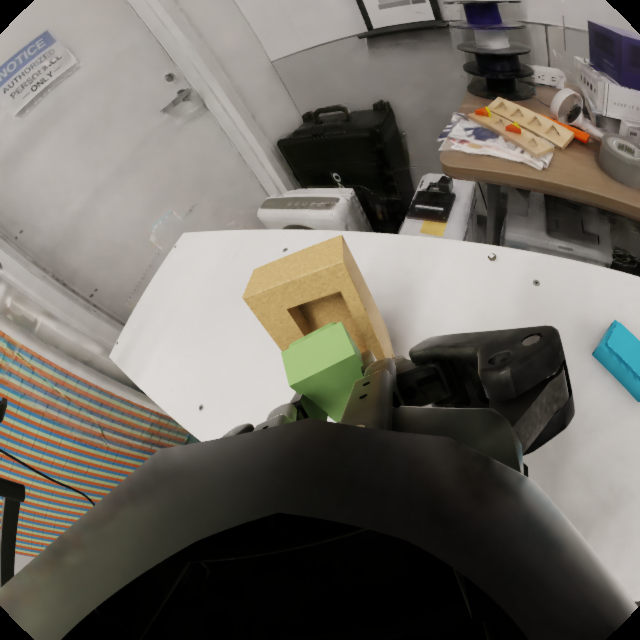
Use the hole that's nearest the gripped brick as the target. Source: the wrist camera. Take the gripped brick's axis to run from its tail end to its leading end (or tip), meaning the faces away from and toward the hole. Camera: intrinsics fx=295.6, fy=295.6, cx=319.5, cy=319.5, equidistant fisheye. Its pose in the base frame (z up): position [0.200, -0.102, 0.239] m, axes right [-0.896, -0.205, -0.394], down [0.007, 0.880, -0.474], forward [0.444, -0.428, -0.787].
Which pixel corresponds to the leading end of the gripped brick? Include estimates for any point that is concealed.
(332, 360)
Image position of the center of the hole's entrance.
(335, 339)
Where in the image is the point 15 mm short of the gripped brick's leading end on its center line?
(341, 382)
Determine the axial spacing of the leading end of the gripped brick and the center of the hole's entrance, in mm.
21.4
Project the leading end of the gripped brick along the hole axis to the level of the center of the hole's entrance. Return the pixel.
(333, 333)
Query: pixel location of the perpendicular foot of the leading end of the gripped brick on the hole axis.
(334, 366)
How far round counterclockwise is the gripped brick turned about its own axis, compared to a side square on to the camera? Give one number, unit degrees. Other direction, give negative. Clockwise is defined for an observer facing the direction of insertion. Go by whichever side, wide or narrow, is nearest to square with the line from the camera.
11
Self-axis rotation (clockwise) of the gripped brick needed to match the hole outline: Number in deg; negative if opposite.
1
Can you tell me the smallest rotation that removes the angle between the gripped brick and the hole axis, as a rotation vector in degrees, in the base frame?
[10, 8, -14]
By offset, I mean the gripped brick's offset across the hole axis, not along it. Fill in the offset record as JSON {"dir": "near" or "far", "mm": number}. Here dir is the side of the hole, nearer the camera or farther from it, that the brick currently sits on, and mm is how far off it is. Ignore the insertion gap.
{"dir": "near", "mm": 5.0}
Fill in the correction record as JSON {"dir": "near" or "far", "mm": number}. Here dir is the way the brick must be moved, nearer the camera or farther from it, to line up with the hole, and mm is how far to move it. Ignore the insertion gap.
{"dir": "far", "mm": 5.0}
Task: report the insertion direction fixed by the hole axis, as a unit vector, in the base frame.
[0.29, -0.91, -0.30]
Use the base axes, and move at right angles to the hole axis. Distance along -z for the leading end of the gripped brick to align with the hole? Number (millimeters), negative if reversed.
4.8
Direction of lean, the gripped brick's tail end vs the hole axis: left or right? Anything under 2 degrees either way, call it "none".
right
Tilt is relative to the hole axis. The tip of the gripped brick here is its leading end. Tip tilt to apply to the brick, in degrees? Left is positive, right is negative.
-18°
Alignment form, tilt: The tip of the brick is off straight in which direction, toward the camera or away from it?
The tip is off straight by 6° toward the camera.
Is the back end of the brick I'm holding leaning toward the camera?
No.
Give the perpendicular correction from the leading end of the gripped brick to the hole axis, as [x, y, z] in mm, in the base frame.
[0.3, 1.7, -4.8]
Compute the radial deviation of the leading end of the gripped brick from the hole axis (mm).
5.1
